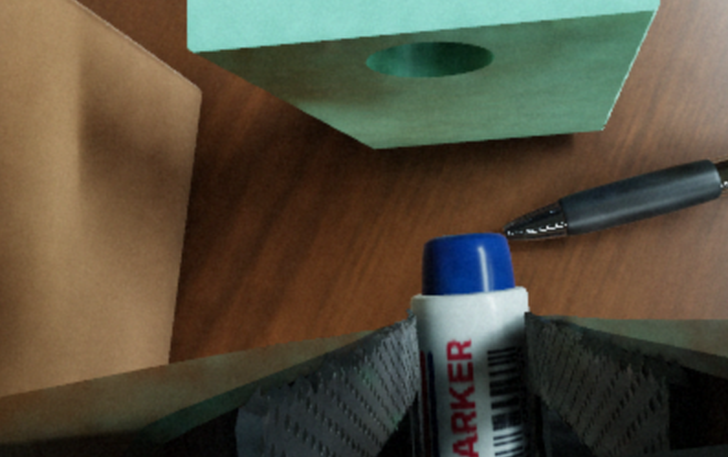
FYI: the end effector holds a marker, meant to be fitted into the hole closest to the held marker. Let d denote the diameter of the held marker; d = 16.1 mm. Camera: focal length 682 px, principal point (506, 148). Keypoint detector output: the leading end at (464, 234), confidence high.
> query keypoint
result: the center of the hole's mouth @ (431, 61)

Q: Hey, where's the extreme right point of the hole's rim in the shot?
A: (494, 58)
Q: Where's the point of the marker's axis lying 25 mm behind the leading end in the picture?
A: (477, 421)
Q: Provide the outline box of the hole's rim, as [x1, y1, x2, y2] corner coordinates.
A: [366, 41, 494, 77]
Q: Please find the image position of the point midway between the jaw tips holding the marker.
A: (476, 369)
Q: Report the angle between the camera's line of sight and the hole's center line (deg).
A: 74°
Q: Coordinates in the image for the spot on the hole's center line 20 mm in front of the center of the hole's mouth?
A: (438, 196)
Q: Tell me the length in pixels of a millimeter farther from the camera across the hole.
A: 1.9
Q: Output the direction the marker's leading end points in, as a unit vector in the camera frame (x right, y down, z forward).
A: [-0.08, -0.99, 0.15]
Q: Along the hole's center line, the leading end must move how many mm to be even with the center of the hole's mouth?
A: 26 mm
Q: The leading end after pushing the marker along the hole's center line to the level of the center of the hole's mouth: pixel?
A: (453, 56)
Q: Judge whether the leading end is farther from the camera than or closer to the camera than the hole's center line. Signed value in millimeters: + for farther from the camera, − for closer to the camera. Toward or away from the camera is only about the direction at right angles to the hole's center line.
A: -2
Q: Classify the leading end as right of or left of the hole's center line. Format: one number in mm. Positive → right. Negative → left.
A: 3
